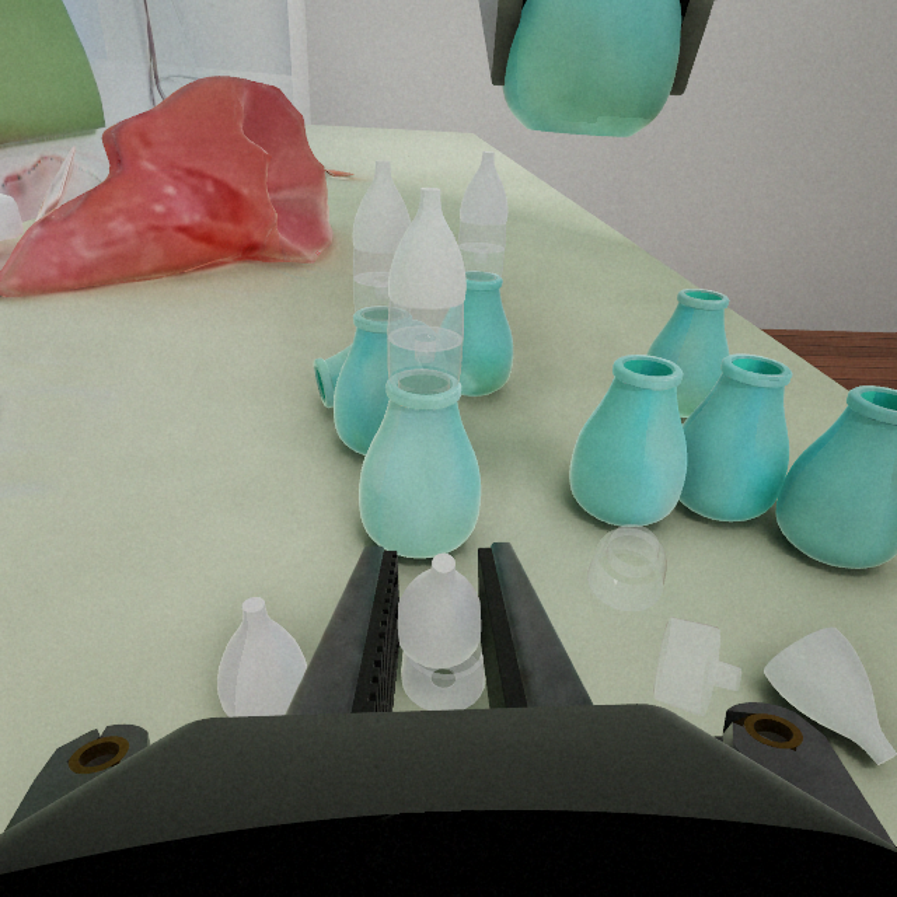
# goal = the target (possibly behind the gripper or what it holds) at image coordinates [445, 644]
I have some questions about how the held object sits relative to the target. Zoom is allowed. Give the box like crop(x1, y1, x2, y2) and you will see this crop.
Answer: crop(330, 490, 560, 720)
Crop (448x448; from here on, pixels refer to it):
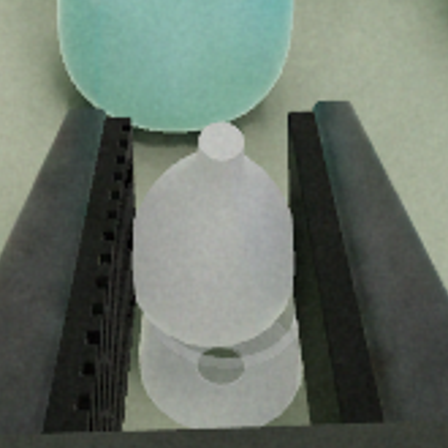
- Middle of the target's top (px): [225, 300]
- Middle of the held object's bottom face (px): [212, 268]
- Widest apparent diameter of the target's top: 161 px
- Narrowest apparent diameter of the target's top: 123 px
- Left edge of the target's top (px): [143, 295]
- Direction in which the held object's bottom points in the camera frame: [-0.05, 0.70, 0.71]
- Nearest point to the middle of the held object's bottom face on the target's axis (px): [227, 271]
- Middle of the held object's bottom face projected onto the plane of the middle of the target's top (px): [210, 297]
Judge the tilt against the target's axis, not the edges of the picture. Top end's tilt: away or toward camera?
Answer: toward
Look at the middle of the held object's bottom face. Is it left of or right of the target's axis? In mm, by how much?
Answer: Left, 1.8 mm
